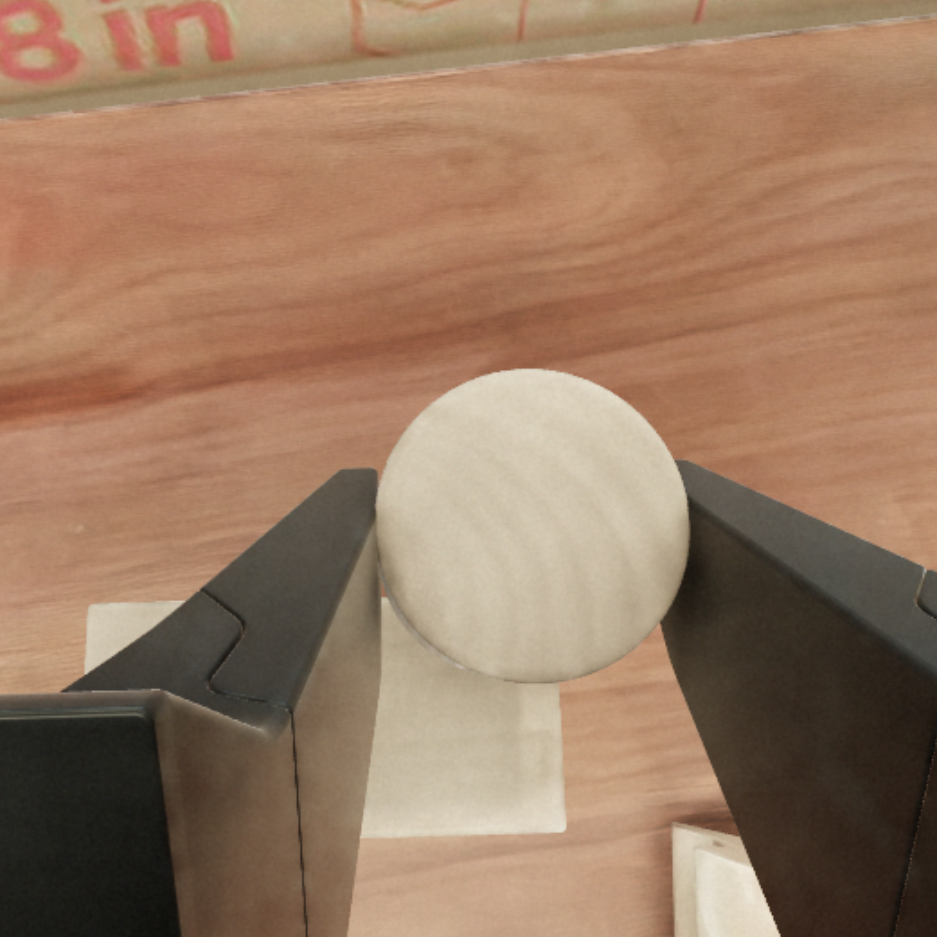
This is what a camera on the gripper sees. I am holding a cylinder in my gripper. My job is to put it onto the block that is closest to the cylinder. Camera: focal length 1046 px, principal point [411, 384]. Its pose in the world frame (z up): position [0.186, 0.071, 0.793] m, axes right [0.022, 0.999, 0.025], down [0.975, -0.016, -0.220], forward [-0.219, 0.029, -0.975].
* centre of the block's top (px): [322, 716]
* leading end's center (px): [500, 550]
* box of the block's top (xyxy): [74, 592, 569, 849]
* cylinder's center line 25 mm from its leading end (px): [527, 531]
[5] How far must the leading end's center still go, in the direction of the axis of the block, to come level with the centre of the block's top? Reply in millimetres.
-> Can't tell exactly when looking along the axis: about 10 to 25 mm. A side view would help.
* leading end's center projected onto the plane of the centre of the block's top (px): [488, 557]
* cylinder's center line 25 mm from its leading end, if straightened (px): [528, 533]
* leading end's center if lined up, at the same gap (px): [315, 728]
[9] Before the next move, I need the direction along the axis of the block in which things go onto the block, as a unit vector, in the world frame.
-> [0.00, 0.00, -1.00]
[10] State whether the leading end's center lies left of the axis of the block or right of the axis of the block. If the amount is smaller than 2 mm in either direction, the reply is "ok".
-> right
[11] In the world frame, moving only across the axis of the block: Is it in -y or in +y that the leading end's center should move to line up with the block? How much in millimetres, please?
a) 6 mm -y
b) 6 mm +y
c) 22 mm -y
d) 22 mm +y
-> c
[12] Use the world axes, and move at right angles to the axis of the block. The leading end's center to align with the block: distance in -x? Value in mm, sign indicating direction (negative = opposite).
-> -20
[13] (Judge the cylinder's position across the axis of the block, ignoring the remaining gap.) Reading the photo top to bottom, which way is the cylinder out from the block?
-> Toward the top
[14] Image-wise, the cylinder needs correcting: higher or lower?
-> Lower
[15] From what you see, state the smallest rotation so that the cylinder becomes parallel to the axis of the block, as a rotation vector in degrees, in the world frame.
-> [0, 0, 0]
